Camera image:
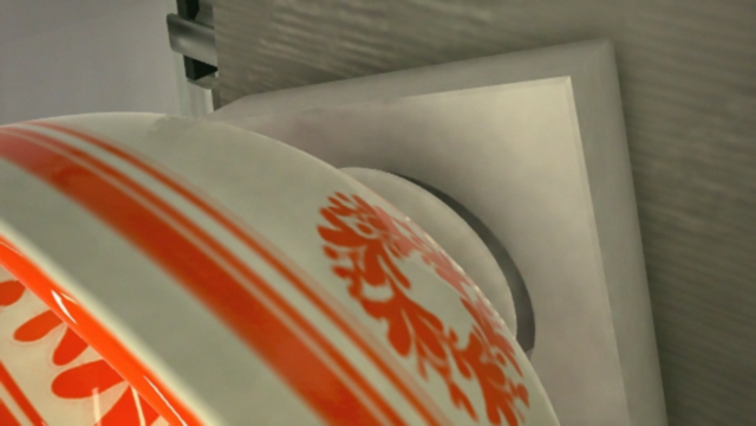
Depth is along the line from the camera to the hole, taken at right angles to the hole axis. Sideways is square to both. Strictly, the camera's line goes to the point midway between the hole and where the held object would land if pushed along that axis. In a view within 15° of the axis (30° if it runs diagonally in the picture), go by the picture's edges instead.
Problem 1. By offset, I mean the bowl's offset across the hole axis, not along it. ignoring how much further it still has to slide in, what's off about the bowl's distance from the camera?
it's too close

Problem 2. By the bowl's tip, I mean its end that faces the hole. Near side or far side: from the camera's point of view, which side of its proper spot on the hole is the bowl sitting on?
Near side

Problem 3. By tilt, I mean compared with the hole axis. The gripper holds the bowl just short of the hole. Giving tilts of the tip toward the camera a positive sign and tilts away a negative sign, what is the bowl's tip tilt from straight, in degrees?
+6.2°

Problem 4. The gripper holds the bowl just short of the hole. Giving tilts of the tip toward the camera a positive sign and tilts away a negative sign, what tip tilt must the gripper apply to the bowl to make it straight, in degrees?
-6.2°
